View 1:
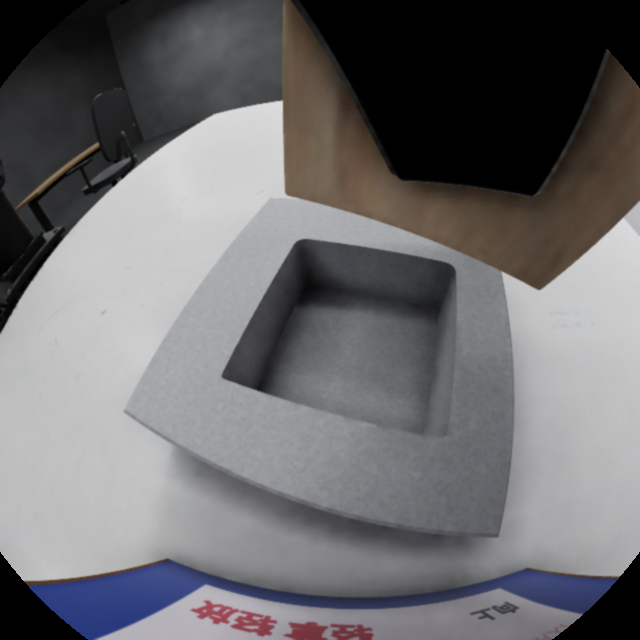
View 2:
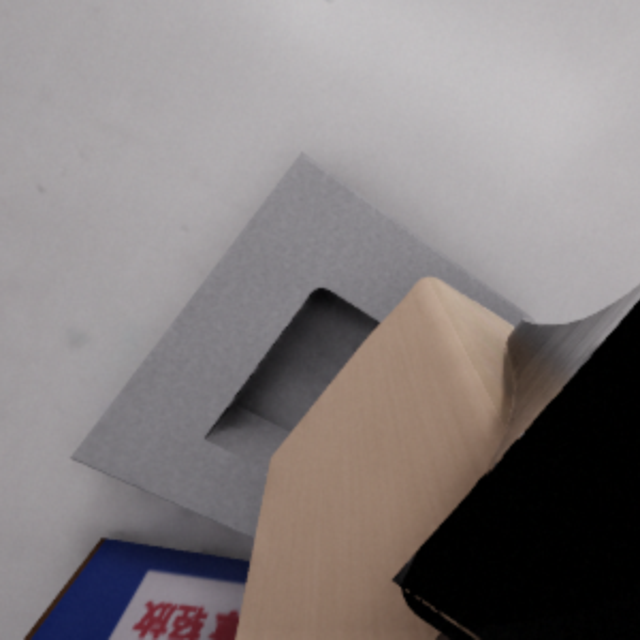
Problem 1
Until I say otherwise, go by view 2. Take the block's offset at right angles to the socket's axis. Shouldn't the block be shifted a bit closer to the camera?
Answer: No
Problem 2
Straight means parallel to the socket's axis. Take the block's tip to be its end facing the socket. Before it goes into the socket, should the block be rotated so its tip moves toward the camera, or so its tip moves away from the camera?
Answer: It should be rotated so its tip moves away from the camera.
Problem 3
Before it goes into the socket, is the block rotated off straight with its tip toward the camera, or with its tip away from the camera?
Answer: It's rotated with its tip toward the camera.
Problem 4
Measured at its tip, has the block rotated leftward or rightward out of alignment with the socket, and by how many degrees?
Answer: Leftward, 4°
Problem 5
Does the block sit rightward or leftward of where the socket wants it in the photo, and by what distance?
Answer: Rightward, 28.0 mm
